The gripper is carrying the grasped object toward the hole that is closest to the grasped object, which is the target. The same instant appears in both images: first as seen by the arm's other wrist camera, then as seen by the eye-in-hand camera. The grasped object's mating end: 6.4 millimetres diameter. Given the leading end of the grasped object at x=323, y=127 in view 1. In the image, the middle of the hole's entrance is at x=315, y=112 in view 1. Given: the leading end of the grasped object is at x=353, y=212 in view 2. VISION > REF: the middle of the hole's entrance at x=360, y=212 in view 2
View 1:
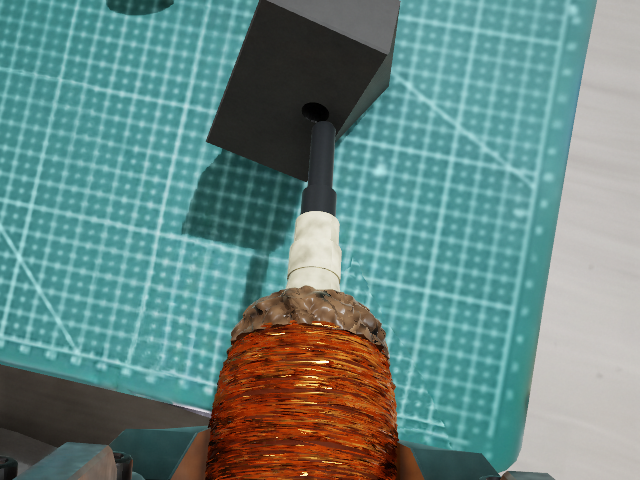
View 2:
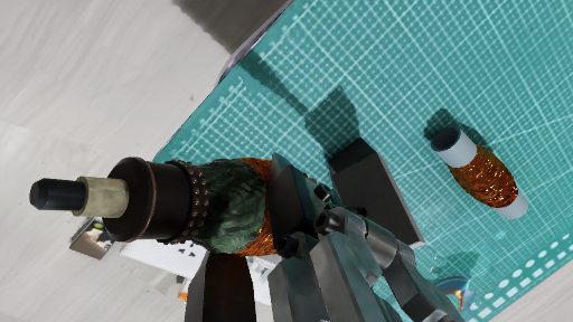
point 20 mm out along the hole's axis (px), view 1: x=299, y=168
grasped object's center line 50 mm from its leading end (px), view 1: x=313, y=287
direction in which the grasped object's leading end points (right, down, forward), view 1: [0.05, -0.83, 0.56]
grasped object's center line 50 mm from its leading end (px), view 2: x=309, y=209
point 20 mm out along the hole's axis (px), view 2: x=349, y=207
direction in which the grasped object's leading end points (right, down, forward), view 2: [0.59, 0.14, 0.80]
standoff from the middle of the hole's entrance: 2 mm
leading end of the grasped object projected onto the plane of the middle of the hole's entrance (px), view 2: x=354, y=212
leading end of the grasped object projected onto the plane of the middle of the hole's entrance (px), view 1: x=325, y=121

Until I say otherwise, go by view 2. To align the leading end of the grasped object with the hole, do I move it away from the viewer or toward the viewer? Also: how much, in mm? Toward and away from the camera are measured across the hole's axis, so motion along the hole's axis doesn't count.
toward, 4 mm

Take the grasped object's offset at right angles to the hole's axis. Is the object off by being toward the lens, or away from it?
Away from the lens, 4 mm.

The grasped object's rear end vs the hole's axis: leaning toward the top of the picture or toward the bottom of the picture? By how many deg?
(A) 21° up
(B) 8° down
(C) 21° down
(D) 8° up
B

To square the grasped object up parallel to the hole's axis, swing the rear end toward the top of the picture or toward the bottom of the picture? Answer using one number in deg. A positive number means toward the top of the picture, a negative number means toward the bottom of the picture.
8

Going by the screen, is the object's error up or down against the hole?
The error is down on the screen.

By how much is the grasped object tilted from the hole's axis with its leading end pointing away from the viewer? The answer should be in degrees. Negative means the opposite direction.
-3

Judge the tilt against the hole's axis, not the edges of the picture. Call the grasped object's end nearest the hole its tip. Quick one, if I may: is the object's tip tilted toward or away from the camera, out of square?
Toward

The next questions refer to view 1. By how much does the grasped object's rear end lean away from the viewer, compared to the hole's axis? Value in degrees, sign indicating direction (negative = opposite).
-2

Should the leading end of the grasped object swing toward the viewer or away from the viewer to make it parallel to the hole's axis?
toward
